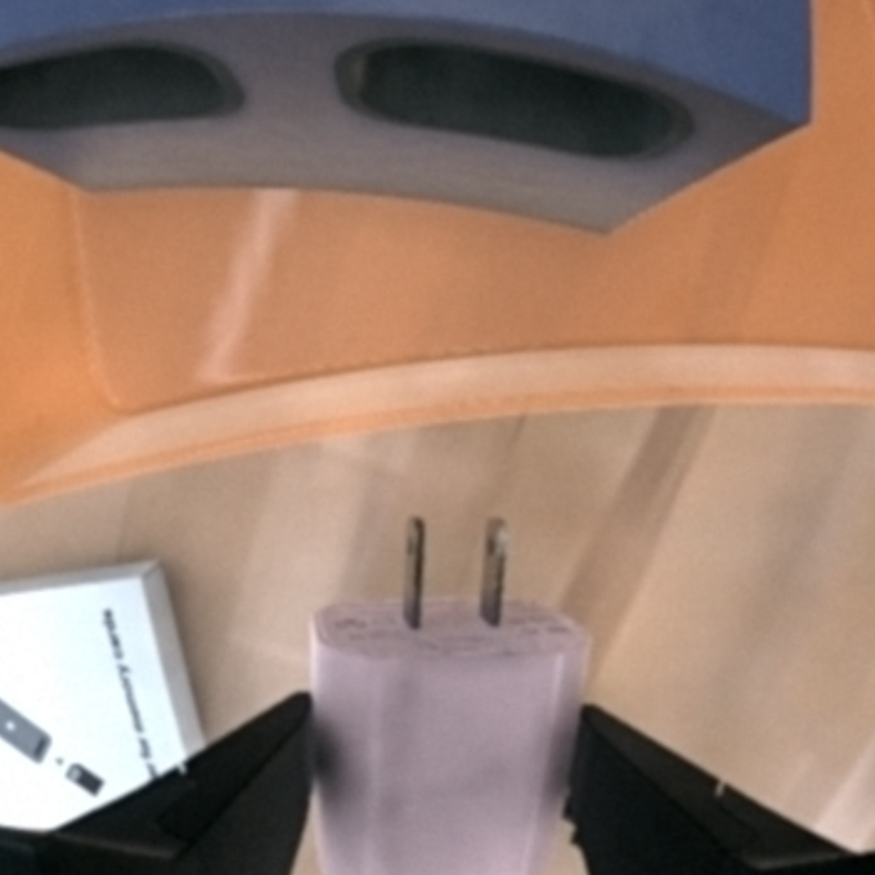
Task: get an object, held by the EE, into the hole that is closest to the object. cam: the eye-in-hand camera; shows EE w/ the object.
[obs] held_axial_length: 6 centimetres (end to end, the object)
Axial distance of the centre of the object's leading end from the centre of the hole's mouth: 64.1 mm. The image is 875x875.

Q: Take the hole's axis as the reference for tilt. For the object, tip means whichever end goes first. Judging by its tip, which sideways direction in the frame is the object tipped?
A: Left
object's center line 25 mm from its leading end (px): (447, 672)
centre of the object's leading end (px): (457, 517)

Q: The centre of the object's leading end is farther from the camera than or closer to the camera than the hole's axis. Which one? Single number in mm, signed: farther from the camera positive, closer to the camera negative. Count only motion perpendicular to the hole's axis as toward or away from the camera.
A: 0
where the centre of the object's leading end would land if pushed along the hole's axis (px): (517, 105)
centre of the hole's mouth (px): (512, 104)
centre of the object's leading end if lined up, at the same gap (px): (452, 516)

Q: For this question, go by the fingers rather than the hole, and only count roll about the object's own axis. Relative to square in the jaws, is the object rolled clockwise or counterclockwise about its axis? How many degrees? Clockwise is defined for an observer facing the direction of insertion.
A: 13 degrees clockwise

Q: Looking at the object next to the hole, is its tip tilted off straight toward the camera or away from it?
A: Its tip is tilted off away from the camera.

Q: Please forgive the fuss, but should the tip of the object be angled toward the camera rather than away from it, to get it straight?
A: Yes

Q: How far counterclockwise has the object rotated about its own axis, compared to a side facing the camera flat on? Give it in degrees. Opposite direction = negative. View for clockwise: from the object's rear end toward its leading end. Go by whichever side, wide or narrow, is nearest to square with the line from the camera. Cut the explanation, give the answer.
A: -17
